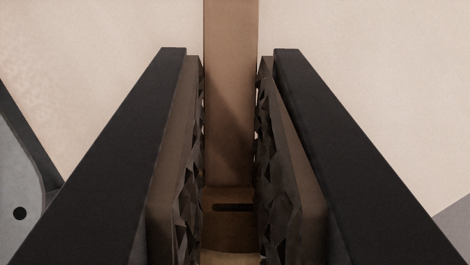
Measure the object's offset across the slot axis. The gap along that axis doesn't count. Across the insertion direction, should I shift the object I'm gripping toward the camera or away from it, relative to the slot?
I should shift it toward the camera.
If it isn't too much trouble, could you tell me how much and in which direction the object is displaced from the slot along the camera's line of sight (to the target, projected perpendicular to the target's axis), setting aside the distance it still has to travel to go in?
2.0 mm away from the camera
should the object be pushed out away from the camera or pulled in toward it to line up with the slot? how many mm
pulled in toward the camera, 2.0 mm
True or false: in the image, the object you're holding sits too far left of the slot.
True
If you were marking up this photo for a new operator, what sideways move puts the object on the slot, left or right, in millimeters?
Right, 1.8 mm
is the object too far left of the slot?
yes
